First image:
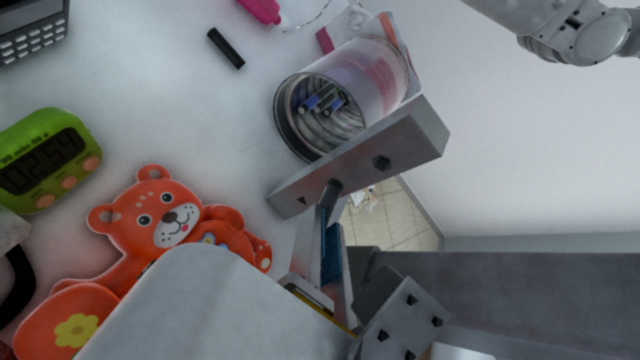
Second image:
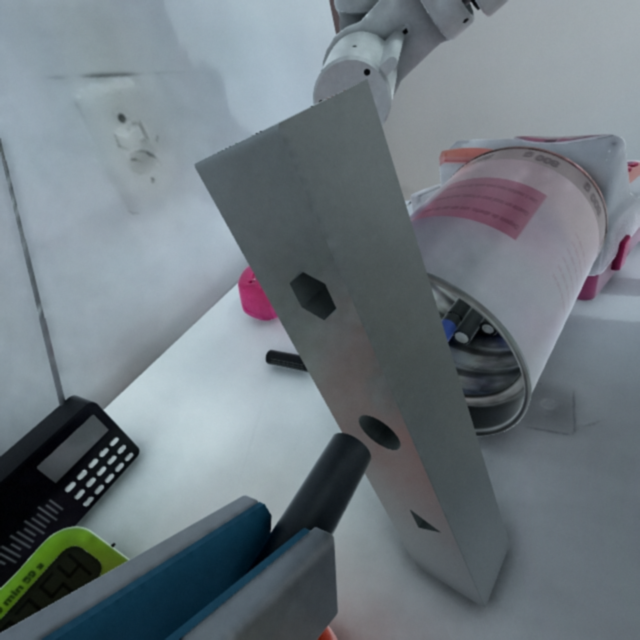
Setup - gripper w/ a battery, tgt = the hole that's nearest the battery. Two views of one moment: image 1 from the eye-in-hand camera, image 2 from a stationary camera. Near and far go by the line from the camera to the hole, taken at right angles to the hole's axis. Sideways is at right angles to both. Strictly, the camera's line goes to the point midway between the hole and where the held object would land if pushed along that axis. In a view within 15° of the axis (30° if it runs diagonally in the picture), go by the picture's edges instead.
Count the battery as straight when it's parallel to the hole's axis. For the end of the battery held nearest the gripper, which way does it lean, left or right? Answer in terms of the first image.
right
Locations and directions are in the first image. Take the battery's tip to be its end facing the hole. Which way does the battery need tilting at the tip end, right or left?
Right
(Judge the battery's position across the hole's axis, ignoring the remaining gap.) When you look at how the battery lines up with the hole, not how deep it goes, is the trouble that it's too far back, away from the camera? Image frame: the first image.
No
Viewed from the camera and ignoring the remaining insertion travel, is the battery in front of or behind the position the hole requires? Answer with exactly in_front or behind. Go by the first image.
in_front
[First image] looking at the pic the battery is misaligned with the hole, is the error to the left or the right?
to the right
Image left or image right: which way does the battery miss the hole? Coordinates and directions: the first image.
Image right
